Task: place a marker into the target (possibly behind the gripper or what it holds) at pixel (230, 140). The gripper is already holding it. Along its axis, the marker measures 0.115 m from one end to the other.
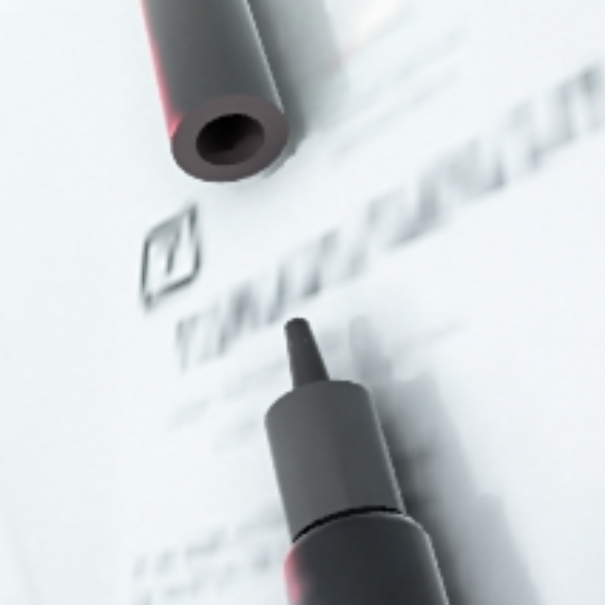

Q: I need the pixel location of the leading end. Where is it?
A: [296, 323]

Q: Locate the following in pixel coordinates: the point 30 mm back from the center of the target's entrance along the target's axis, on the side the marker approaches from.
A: [281, 326]

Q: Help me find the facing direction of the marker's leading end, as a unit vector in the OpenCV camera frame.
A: [-0.17, -0.67, 0.72]

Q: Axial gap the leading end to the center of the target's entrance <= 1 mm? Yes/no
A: no

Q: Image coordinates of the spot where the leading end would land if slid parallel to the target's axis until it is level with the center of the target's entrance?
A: [245, 147]

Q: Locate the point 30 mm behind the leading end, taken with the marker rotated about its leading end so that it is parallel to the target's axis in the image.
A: [364, 564]

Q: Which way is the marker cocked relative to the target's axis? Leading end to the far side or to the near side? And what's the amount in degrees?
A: far side, 3°

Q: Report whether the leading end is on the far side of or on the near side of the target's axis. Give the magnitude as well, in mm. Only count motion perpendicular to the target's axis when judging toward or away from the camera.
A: far side, 2.0 mm

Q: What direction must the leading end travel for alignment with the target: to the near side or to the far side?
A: near side
